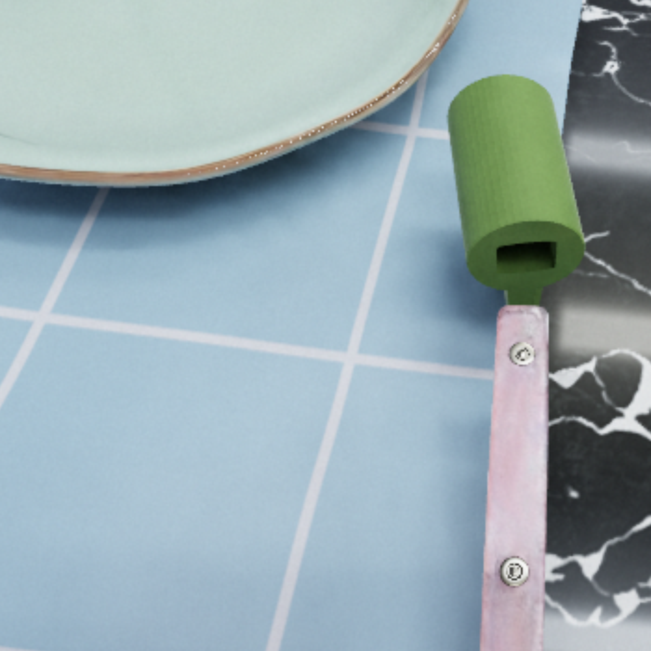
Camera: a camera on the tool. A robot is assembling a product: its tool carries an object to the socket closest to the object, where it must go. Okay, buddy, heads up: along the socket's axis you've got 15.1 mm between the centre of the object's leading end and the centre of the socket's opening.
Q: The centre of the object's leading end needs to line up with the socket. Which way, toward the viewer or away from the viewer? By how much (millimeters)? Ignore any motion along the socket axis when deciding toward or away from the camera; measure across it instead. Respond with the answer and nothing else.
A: 1 mm away
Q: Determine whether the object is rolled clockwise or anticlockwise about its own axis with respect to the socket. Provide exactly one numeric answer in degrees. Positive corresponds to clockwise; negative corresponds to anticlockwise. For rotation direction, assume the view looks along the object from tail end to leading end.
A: -1
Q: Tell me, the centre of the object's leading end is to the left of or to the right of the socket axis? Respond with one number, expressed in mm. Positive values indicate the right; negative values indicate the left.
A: -3
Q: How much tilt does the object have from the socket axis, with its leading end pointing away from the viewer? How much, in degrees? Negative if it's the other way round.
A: -2
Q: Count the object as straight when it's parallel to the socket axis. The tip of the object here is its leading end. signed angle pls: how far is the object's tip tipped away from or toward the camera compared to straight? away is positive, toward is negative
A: -2°
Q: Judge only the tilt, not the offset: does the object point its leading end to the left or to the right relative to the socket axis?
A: right
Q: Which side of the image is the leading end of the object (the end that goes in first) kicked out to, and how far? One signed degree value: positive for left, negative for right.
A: -10°
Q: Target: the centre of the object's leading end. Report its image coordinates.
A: (523, 312)
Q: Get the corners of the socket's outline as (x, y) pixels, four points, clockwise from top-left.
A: (496, 245), (557, 239), (555, 269), (496, 275)
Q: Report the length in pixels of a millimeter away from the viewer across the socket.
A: 2.5
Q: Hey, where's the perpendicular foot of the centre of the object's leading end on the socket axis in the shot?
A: (536, 312)
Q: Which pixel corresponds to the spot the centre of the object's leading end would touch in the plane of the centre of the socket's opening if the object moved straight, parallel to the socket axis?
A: (514, 258)
